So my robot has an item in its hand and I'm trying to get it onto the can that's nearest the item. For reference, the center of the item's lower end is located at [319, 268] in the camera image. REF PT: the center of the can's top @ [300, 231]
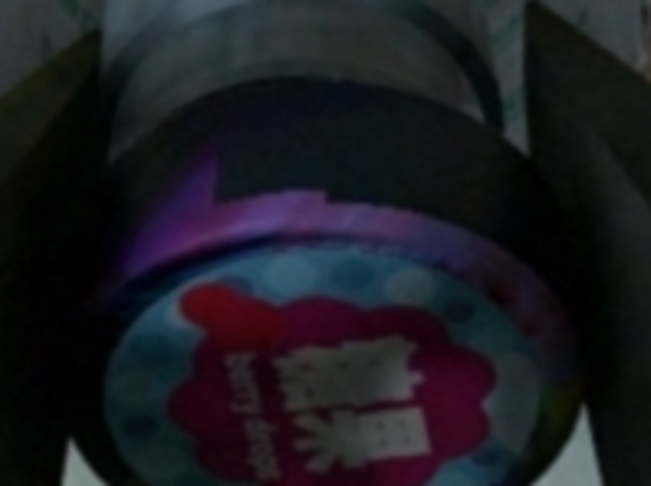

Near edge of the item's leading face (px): [315, 76]
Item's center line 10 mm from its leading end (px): [321, 344]
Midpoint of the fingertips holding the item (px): [315, 38]
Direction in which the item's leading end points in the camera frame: [-0.01, -0.58, 0.82]
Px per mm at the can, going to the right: 9.9
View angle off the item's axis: 46°
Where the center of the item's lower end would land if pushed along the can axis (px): [318, 231]

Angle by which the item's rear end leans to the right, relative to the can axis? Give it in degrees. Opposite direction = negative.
-1

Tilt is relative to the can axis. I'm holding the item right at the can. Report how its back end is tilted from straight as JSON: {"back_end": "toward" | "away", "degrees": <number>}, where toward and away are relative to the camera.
{"back_end": "away", "degrees": 2}

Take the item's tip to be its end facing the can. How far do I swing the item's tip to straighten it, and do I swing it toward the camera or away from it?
2°, away from the camera

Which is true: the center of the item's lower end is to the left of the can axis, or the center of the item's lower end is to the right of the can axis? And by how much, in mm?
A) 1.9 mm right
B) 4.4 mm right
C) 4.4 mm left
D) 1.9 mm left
A

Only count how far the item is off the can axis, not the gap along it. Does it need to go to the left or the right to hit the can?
left
